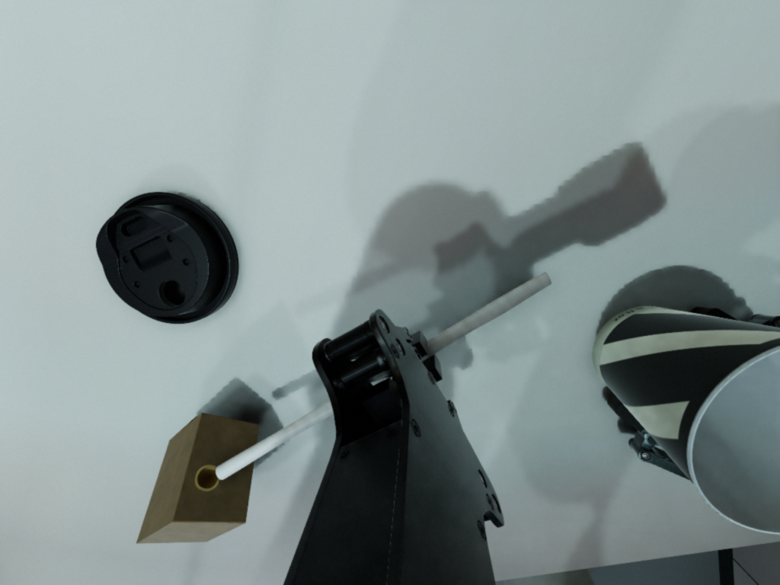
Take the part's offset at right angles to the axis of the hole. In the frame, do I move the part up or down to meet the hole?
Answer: up
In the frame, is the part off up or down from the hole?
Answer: down
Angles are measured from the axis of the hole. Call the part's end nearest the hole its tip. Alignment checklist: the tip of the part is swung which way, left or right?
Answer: left
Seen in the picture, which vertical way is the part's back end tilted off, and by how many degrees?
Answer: Up, 17°
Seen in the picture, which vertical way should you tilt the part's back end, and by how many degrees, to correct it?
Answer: Down, 17°
